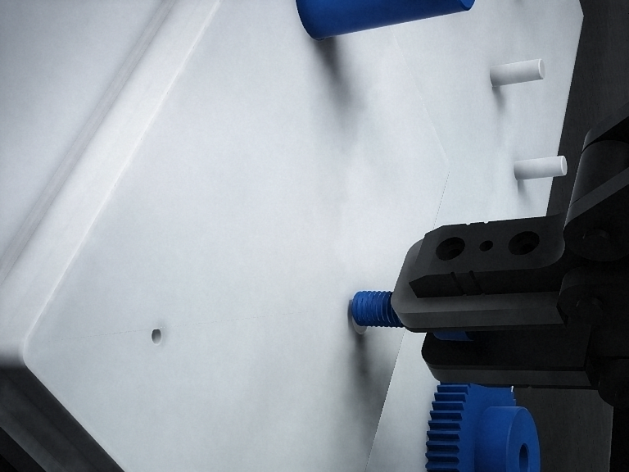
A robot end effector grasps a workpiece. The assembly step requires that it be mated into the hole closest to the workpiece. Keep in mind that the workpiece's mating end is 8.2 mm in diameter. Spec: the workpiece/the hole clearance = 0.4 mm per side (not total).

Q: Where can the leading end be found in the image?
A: [360, 308]

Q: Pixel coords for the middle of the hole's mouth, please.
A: [360, 314]

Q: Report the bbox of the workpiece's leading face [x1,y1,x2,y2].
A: [351, 290, 368, 326]

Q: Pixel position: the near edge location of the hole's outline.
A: [352, 315]

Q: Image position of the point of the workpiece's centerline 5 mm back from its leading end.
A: [379, 308]

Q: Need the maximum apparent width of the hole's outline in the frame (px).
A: 38

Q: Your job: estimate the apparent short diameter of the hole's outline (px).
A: 17

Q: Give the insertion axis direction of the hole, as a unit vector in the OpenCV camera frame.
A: [-0.88, 0.08, 0.47]

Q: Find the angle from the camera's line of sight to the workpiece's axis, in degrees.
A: 61

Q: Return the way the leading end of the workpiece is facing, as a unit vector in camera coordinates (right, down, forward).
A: [-0.86, 0.01, 0.52]

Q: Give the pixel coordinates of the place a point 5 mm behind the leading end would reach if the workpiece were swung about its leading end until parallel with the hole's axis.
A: [379, 307]

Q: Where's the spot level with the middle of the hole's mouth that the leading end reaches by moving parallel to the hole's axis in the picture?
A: [353, 308]

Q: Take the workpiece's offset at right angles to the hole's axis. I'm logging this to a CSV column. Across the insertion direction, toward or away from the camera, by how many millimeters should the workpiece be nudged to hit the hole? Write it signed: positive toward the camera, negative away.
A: -4

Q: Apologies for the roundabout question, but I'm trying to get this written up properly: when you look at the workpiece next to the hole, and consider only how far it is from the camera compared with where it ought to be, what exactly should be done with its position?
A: Move it farther from the camera

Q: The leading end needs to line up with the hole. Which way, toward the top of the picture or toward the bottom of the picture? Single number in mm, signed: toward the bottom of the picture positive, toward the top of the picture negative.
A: 1

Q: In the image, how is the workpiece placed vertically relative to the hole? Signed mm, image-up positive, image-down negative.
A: +1 mm
